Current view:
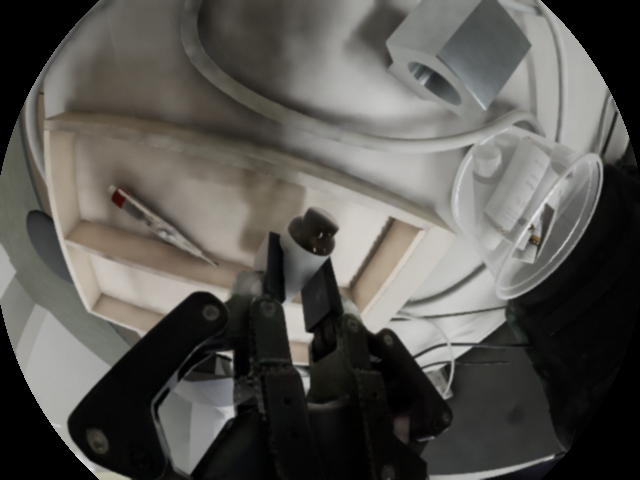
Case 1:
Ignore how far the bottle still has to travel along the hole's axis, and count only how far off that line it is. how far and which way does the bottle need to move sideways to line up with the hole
1.9 mm right
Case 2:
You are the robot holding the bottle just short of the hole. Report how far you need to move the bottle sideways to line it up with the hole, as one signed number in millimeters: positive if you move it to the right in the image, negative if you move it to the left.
+1.9 mm
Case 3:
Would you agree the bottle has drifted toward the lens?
Yes
